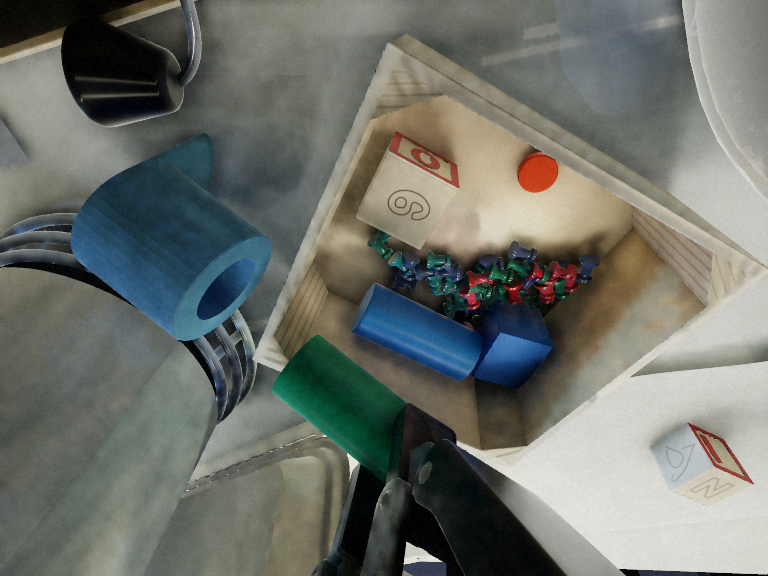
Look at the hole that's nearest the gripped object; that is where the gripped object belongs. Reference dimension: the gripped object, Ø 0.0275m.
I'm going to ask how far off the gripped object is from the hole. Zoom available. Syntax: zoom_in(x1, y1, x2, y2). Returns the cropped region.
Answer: zoom_in(90, 150, 460, 520)
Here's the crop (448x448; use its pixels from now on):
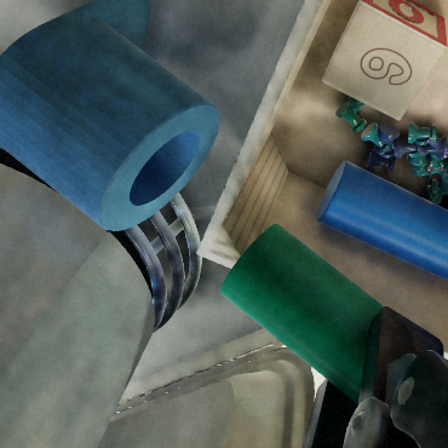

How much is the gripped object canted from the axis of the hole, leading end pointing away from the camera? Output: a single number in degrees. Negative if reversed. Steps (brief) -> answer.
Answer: If it were straight, the gripped object would be seen about 82° from end-on
It's seen about 81° from end-on
Its back end leans 82 - 81 = 1° towards the camera, so its leading end points away from the camera
Answer: +1

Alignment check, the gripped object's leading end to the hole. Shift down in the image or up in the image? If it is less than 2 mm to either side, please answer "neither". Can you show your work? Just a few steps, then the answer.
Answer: Leading end at (248, 256), hole at (166, 168)
Gap along the axis ≈ 38.0 mm
Pushed straight in, it lands at (157, 185)
Its miss has a component of 19.1 px down in the image
Scale that way ≈ 3.22 px/mm
Offset = 19.1 / 3.22 = 5.9 mm
Answer: Up

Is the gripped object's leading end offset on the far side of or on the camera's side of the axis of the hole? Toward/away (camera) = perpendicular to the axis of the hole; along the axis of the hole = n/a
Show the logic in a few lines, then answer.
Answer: Leading end at (248, 256), hole at (166, 168)
Gap along the axis ≈ 38.0 mm
Pushed straight in, it lands at (157, 185)
Its miss has a component of 4.2 px away from the camera
Scale that way ≈ 1.15 px/mm
Offset = 4.2 / 1.15 = 3.7 mm
Answer: Far side
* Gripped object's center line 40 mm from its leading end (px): (348, 336)
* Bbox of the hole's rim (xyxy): [129, 130, 199, 205]
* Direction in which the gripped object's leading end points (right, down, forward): [-0.80, -0.60, 0.09]
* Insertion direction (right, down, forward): [-0.80, -0.60, 0.07]
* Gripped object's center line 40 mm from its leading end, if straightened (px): (349, 335)
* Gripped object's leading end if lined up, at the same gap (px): (259, 240)
